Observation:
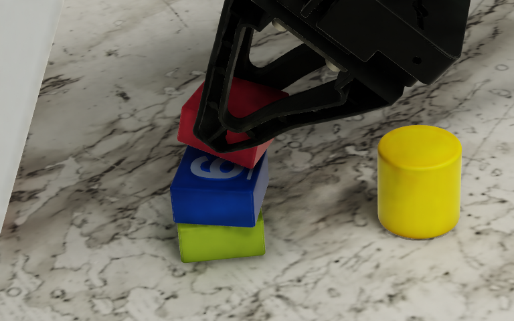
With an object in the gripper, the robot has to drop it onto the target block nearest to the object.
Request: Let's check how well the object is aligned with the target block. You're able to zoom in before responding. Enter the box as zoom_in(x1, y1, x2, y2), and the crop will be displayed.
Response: zoom_in(80, 50, 280, 250)
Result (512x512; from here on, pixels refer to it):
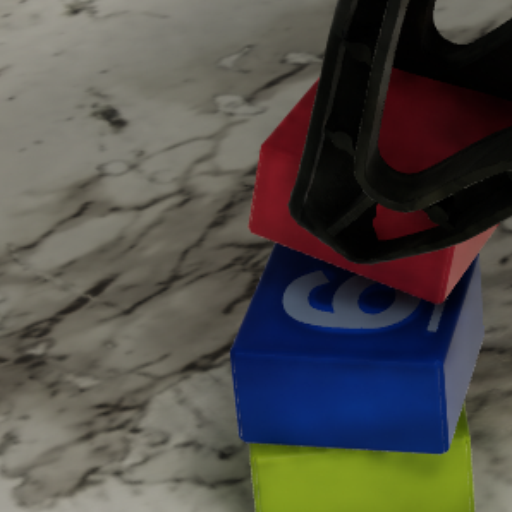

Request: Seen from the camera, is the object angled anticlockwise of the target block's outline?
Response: No

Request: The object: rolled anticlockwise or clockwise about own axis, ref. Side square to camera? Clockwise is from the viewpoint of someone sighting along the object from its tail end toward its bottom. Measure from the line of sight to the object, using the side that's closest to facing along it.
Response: Clockwise

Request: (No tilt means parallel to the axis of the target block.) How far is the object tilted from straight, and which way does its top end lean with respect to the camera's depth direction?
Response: 6 degrees, top end toward the camera

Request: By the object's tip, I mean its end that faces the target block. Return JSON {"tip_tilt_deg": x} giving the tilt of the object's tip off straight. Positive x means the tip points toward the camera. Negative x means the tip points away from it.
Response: {"tip_tilt_deg": -6}

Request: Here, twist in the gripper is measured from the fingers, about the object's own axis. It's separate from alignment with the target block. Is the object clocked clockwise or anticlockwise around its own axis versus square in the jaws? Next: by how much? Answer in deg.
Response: Clockwise, 10°

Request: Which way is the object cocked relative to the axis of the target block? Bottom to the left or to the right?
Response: Left

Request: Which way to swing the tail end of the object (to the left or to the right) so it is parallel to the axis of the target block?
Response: Left

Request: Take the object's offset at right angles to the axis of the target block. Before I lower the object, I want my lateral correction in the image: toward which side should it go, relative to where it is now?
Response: The left.

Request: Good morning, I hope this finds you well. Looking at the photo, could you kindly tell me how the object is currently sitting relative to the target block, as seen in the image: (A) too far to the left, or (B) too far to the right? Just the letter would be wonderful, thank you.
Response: B

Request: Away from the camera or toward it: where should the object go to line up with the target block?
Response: Toward it

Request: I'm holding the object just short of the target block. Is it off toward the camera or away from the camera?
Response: It's off away from the camera.

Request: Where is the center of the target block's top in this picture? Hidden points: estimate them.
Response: (356, 297)

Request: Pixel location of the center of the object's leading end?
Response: (385, 214)

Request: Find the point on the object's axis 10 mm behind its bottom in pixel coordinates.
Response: (396, 157)

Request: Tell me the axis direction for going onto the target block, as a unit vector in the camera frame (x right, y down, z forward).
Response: [0.05, 0.84, 0.54]

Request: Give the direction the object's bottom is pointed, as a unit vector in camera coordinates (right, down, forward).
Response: [-0.16, 0.78, 0.61]

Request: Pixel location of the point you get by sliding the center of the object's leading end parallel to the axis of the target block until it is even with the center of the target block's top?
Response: (387, 245)
